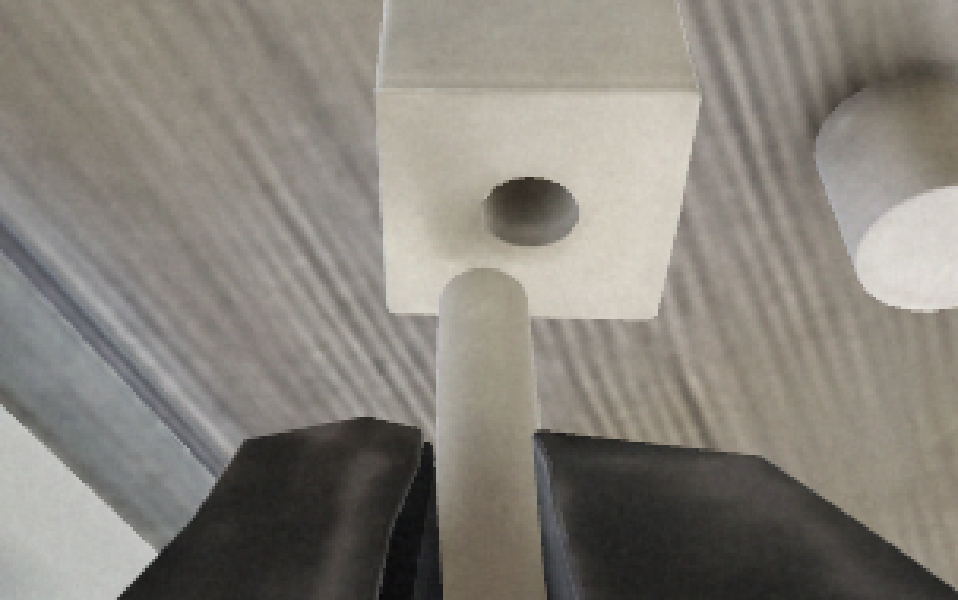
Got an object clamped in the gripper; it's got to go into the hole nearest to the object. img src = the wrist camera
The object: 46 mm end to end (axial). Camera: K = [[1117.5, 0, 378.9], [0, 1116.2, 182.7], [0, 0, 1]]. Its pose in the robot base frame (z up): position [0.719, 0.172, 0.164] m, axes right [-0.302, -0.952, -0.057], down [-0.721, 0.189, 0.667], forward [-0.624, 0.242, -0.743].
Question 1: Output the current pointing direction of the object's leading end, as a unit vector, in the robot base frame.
[-0.19, 0.06, -0.98]
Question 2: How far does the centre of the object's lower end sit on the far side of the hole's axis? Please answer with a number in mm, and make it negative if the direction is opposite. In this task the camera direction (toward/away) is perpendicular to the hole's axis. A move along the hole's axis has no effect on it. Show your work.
Leading end at (483, 301), hole at (530, 213)
Gap along the axis ≈ 6.6 mm
Pushed straight in, it lands at (482, 252)
Its miss has a component of 37.6 px to the far side
Scale that way ≈ 7.19 px/mm
Offset = 37.6 / 7.19 = 5.2 mm
Answer: 5.2
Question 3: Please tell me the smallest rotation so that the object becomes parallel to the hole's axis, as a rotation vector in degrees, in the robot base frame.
[-3, -11, 0]
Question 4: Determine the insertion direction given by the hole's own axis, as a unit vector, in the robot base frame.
[0.00, 0.00, -1.00]
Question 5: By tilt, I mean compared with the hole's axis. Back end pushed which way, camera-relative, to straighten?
Away from the camera.
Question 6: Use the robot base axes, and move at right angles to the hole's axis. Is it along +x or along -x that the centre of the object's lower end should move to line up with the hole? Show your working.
Move right ≈ 4.9 mm, along [-0.20, -0.98, 0.00]
Move to the far side ≈ -5.2 mm, along [-0.98, 0.20, 0.00]
x: 4.9 × -0.2 + -5.2 × -0.98 = 4.1 mm
Answer: +x
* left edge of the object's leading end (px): (438, 303)
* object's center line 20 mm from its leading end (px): (489, 449)
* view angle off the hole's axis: 43°
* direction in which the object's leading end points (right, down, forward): [0.06, -0.51, 0.86]
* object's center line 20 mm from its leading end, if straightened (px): (486, 480)
